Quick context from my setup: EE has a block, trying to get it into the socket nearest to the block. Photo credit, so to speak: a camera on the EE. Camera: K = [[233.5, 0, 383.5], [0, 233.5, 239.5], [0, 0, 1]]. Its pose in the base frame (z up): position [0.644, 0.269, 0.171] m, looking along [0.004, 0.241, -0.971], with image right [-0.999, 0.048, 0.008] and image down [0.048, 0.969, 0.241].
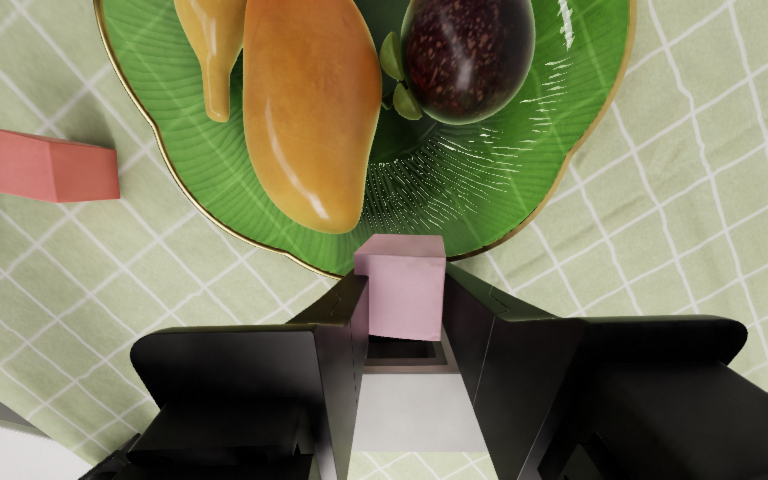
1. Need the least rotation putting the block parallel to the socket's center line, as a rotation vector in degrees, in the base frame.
[0, 0, 1]
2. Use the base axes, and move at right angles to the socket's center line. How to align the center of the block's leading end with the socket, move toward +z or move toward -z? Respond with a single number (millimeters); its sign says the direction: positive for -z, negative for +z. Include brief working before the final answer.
Move to the right ≈ -2.9 mm, along [-1.00, 0.02, 0.06]
Move further from the camera ≈ 11.8 mm, along [-0.06, 0.00, -1.00]
z: -2.9 × 0.06 + 11.8 × -1.0 = -12.0 mm
=> +12.0
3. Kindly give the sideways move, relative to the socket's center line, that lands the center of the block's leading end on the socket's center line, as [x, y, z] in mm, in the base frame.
[2.1, 0.0, -11.9]
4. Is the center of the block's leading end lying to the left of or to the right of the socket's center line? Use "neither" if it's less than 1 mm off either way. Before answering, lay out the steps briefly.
Leading end at (402, 314), socket at (397, 333)
Gap along the axis ≈ 18.3 mm
Pushed straight in, it lands at (403, 348)
Its miss has a component of 5.7 px to the right
Scale that way ≈ 2.0 px/mm
Offset = 5.7 / 2.0 = 2.8 mm
=> Right
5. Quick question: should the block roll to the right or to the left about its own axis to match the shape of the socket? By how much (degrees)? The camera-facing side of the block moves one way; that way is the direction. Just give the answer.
Right, 11 degrees
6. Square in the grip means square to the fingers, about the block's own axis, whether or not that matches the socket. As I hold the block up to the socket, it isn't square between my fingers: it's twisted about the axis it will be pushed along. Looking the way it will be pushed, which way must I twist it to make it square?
Counterclockwise
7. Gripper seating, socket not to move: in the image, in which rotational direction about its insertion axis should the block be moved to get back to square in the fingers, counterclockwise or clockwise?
Counterclockwise
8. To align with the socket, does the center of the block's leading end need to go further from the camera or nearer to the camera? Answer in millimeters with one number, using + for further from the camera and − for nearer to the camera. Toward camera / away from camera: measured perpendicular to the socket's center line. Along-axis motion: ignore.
+11.8
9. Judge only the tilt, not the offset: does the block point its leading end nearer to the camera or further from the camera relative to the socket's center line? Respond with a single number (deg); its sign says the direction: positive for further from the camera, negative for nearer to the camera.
0
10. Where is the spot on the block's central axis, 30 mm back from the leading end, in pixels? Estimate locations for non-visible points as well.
(402, 251)
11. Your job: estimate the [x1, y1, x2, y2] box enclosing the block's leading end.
[356, 294, 440, 344]
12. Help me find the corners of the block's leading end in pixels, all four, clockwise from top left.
(376, 294), (439, 299), (440, 344), (356, 333)
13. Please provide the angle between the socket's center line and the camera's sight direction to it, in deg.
54 degrees
